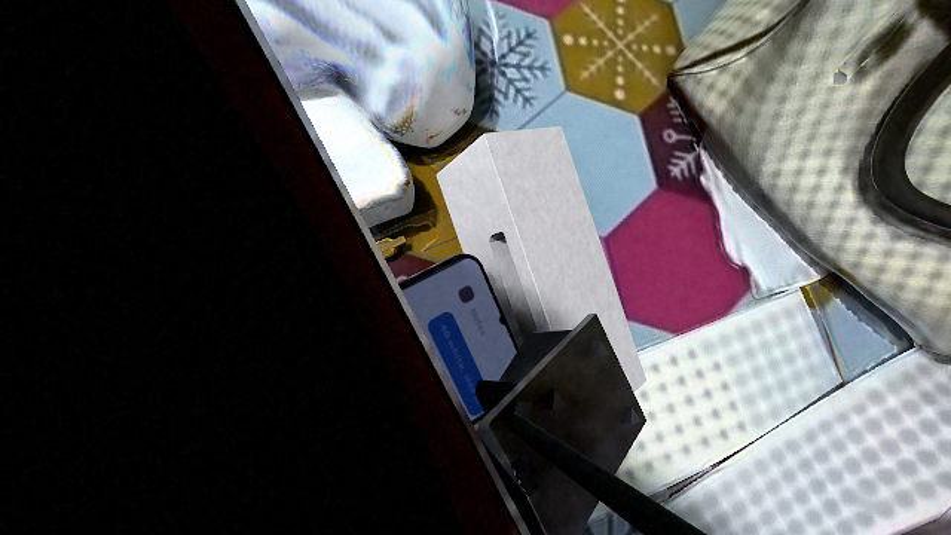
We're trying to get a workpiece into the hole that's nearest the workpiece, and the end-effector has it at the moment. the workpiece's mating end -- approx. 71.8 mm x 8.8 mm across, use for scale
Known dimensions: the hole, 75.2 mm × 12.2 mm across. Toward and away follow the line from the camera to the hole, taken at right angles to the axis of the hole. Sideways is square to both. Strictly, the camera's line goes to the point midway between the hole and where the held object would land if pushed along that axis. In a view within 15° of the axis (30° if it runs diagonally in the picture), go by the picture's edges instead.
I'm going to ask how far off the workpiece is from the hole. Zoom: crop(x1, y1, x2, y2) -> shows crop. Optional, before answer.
crop(340, 210, 620, 490)
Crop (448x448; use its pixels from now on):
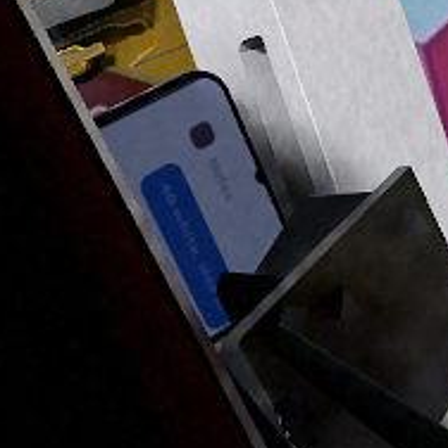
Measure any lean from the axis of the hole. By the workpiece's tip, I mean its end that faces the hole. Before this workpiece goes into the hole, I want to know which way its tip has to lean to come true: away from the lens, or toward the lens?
Away from the lens
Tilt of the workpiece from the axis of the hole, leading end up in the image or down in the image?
up
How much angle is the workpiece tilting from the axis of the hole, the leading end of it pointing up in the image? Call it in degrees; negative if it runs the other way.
3
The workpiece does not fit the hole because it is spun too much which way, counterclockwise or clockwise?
clockwise
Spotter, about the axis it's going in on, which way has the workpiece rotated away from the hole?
Clockwise
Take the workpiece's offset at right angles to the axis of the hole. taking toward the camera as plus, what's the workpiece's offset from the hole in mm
-6.1 mm
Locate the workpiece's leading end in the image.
(261, 171)
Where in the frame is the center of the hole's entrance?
(290, 161)
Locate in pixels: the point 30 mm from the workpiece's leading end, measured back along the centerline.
(172, 223)
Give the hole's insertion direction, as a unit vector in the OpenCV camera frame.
[0.77, -0.29, 0.56]
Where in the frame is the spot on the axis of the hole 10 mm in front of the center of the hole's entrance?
(265, 174)
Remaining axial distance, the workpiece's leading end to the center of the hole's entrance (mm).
6.3 mm
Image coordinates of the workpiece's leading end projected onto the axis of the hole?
(275, 169)
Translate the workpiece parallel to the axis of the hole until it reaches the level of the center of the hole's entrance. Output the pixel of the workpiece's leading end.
(277, 163)
